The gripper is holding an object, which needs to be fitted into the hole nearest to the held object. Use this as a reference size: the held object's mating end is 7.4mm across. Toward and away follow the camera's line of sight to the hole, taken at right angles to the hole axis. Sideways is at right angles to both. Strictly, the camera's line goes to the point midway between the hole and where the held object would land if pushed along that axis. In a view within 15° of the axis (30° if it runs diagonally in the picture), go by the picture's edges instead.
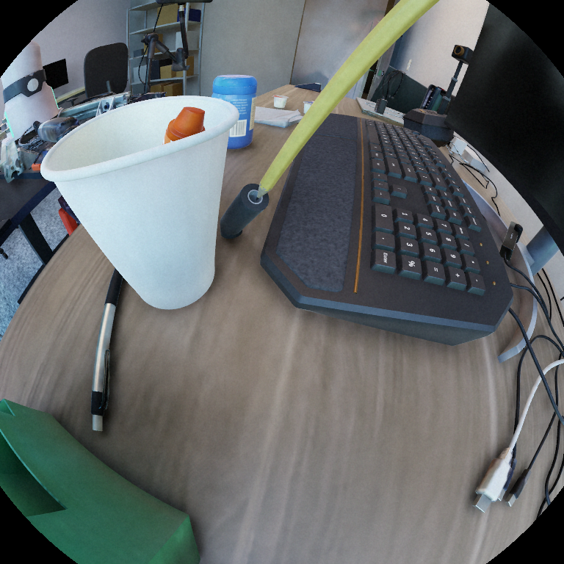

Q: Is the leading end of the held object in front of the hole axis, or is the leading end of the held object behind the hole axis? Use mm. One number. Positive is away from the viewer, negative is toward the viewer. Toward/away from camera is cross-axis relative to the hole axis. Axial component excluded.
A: -1.8
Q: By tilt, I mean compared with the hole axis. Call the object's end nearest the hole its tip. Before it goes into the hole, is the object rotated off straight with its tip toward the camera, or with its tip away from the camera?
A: It's rotated with its tip toward the camera.
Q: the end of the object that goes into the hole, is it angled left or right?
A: right
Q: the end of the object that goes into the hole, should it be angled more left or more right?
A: left
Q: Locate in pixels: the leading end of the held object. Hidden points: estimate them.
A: (256, 200)
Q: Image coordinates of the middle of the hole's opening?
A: (255, 196)
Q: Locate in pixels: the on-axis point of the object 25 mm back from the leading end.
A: (272, 176)
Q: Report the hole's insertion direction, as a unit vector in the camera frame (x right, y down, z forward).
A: [-0.47, 0.11, 0.88]
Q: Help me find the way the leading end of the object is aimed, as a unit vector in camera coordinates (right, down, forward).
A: [-0.41, 0.21, 0.89]
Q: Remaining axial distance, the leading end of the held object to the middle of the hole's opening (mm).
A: 0.9 mm
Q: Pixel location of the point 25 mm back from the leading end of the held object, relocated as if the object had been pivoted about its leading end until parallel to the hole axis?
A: (275, 180)
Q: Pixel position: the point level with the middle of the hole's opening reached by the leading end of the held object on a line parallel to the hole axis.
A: (255, 200)
